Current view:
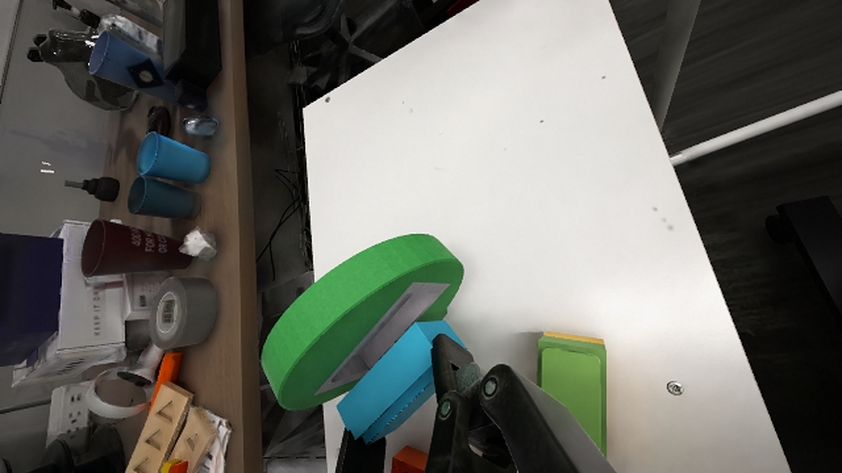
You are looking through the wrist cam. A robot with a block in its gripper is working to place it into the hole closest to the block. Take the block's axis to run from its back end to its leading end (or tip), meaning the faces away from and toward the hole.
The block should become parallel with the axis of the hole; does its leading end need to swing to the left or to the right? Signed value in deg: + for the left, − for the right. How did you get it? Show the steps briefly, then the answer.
Leading end at (392,361)
20 mm back along its center line: (413,395)
If it were straight, that would be at (415,394)
The difference has a component of 2.3 px to the left
At about 2.11 px/mm, that's 2.3 / 2.11 = 1.1 mm
Its back end leans asin(1.1 / 20) = 3° that way, so its leading end points to the right
Final answer: 3
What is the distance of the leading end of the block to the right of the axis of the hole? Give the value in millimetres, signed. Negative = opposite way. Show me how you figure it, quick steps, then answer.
Leading end at (392,361), hole at (386,336)
Gap along the axis ≈ 14.3 mm
Pushed straight in, it lands at (377,340)
Its miss has a component of 8.9 px to the left
Scale that way ≈ 1.86 px/mm
Offset = 8.9 / 1.86 = 4.8 mm
Final answer: -4.8
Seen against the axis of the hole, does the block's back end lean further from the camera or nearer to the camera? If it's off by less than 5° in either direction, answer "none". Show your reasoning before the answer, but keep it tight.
If it were straight, the block would be seen about 77° from end-on
It's seen about 74° from end-on
Its back end leans 77 - 74 = 3° nearer to the camera, so its leading end points further from the camera
Final answer: none
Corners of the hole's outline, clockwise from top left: (407,293), (439,293), (369,369), (327,384)
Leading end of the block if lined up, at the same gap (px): (400,357)
